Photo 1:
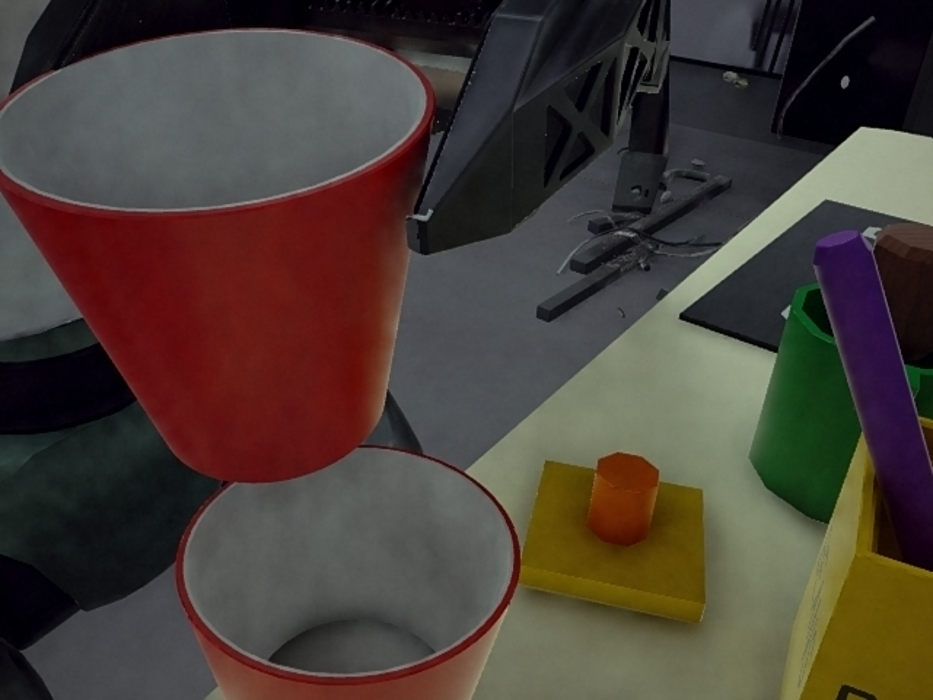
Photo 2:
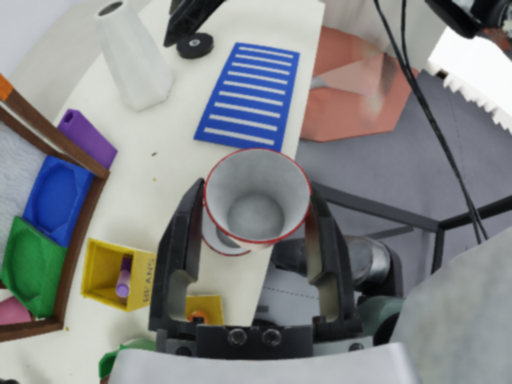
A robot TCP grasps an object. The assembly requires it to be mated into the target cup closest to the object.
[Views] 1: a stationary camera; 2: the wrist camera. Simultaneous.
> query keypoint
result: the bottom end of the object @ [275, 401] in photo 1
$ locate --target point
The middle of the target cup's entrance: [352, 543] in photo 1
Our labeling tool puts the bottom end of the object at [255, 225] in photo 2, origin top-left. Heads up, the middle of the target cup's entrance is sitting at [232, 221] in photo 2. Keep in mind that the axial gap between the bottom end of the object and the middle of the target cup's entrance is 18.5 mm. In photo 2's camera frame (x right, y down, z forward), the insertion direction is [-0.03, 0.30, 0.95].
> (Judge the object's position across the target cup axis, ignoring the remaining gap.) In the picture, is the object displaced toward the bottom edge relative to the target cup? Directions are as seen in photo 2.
Yes

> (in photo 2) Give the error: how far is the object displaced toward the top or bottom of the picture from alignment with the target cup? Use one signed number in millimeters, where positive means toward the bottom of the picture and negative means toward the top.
+6.6 mm

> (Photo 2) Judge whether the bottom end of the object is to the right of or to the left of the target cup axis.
Right

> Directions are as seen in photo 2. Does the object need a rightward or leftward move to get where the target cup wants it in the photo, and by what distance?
Leftward, 16.6 mm

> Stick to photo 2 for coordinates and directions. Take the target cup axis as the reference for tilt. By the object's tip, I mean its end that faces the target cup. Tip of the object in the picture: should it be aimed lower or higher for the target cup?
higher

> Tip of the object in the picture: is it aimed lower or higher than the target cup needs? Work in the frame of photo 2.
lower
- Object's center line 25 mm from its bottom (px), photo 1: [249, 272]
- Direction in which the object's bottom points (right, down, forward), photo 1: [0.00, 0.77, 0.64]
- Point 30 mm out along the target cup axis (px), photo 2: [229, 212]
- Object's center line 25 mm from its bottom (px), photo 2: [256, 211]
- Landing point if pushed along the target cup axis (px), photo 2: [254, 229]
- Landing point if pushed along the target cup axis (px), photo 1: [280, 492]

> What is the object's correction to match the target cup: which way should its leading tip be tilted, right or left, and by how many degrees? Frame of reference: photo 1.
Left, 6 degrees

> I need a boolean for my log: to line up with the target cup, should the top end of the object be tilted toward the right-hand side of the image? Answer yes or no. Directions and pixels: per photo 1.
yes
